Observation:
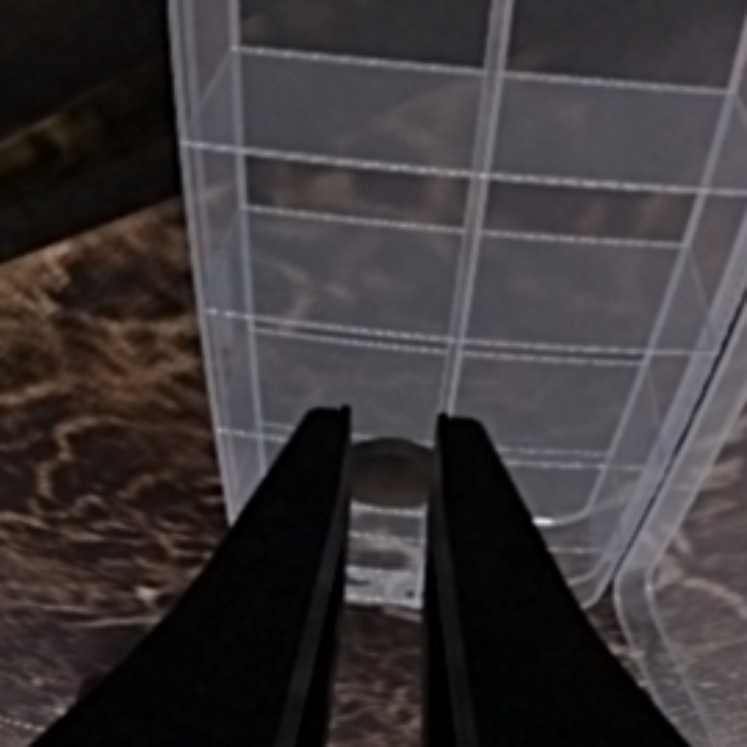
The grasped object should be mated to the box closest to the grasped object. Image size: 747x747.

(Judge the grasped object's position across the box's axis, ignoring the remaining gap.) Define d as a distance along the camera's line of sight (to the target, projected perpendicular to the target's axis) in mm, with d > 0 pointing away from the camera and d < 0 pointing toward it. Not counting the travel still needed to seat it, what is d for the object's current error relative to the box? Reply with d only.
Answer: -3
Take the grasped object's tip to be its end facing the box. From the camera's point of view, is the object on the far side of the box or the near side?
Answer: The near side
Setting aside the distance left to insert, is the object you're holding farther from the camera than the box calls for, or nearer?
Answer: Nearer
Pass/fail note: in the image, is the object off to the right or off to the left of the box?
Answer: Off to the right
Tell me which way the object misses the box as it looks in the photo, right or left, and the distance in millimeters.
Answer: Right, 9 millimeters
